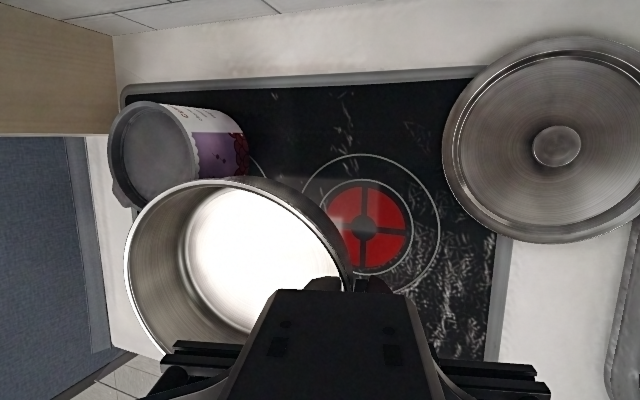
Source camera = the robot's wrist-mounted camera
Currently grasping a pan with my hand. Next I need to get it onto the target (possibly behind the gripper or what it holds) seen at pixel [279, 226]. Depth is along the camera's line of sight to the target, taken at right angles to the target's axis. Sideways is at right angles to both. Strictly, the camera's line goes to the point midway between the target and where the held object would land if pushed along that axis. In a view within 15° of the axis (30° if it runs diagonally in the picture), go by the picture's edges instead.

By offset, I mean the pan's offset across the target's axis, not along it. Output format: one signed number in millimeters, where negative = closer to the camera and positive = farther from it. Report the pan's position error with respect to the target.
-19.8

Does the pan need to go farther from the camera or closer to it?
Farther from the camera, by 19.8 mm.

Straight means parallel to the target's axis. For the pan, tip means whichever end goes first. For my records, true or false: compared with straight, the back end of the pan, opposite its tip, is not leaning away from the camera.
True

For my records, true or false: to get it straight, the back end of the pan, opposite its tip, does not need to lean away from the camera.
False

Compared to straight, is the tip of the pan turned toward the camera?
No

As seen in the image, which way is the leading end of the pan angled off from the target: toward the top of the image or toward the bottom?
top

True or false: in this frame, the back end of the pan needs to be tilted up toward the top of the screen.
True

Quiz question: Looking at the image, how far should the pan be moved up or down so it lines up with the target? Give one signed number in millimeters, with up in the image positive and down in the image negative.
+13.4 mm
